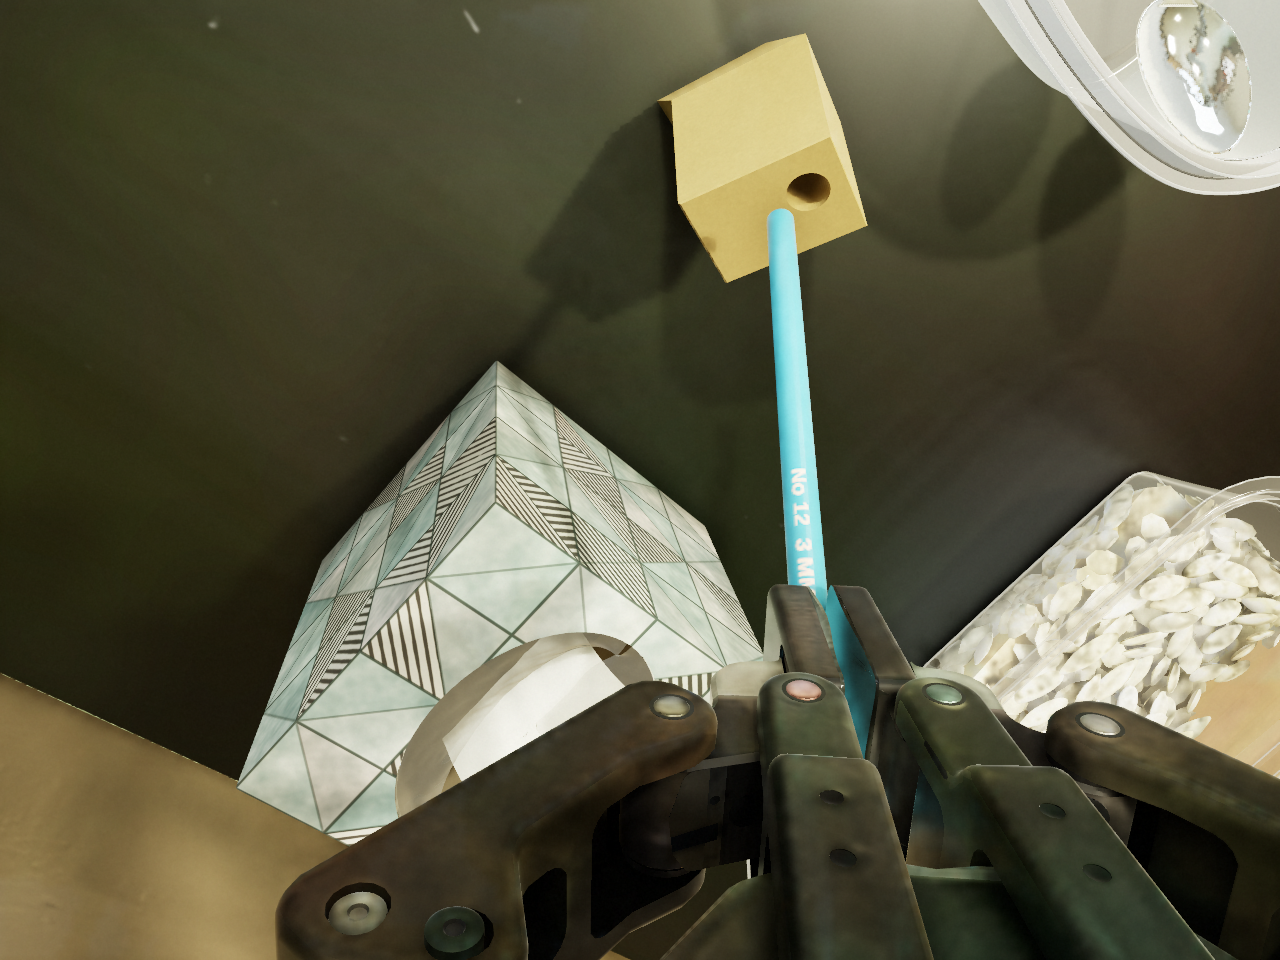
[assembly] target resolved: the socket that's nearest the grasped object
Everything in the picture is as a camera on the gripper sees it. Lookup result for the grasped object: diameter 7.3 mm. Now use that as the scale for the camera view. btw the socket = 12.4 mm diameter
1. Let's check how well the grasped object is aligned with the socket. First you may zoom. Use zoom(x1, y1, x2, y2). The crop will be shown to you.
zoom(710, 130, 880, 300)
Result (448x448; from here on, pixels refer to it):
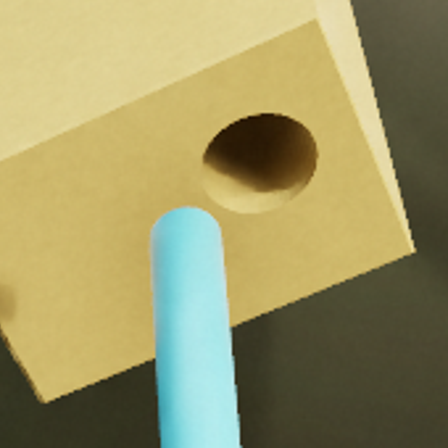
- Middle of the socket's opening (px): (258, 164)
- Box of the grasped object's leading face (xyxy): [148, 202, 220, 261]
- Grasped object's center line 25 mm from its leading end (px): (196, 395)
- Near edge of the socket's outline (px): (250, 115)
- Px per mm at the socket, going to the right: 9.7
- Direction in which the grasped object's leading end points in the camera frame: [0.05, -0.80, 0.60]
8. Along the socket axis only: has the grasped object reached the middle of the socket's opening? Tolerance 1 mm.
No
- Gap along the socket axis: 0.0146 m
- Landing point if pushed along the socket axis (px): (169, 145)
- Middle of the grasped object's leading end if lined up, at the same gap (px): (276, 251)
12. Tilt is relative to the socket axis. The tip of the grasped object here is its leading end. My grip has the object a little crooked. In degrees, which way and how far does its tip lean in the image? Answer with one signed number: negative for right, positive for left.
-3°
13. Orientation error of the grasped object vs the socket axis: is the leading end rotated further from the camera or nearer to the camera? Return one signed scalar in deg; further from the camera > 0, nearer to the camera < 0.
1
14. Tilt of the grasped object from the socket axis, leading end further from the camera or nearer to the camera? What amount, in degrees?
Further, 1°
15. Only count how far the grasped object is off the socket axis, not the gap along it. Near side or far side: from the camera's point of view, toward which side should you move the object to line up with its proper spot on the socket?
Far side
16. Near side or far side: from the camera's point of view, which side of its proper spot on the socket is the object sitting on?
Near side
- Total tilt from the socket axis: 3°
